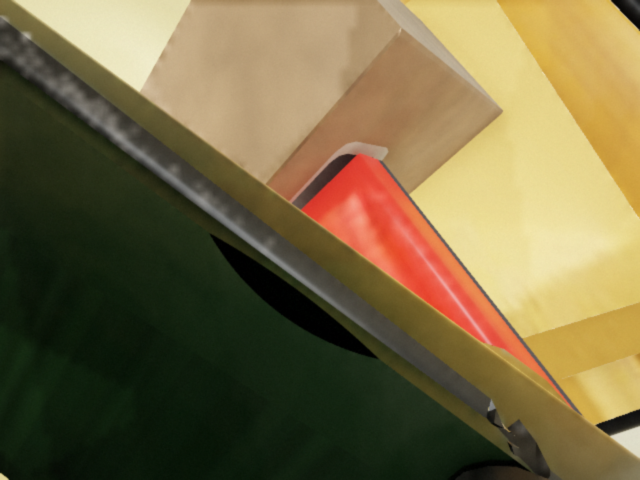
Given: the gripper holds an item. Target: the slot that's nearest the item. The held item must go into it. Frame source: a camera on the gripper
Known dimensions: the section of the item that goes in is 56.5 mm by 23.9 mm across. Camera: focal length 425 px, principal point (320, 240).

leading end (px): (312, 212)
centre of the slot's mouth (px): (302, 215)
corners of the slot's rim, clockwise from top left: (339, 152), (380, 158), (277, 259), (228, 269)
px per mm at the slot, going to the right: 2.9
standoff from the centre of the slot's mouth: 1 mm
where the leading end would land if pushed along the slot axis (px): (310, 209)
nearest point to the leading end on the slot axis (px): (305, 218)

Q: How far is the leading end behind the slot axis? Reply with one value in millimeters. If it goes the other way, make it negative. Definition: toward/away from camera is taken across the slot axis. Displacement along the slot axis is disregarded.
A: -1

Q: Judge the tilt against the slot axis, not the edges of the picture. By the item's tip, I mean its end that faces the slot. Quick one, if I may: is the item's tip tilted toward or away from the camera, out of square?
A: Away

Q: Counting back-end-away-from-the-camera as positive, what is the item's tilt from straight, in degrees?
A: -4 degrees

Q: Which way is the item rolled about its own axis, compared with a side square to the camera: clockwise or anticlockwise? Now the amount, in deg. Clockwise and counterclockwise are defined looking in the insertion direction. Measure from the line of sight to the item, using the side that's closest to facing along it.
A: 26 degrees anticlockwise

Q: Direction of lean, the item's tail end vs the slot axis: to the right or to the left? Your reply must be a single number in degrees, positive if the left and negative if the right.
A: 1

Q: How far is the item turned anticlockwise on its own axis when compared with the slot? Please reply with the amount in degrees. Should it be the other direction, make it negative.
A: -3

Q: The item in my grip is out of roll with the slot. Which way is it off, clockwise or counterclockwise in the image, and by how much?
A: Clockwise, by 3°.
